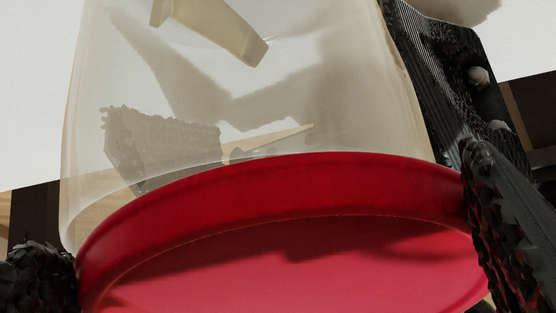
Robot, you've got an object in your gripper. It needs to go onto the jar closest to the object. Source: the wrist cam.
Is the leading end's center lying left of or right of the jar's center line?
Right
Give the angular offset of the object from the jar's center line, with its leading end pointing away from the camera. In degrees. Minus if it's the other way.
10
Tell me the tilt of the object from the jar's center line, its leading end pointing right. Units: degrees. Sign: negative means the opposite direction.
1
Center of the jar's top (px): (257, 232)
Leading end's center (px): (290, 269)
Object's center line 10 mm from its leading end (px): (296, 310)
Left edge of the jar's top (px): (73, 259)
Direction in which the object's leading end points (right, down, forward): [-0.12, -0.81, 0.57]
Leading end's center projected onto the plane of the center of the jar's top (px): (284, 230)
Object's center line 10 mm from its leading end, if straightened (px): (297, 311)
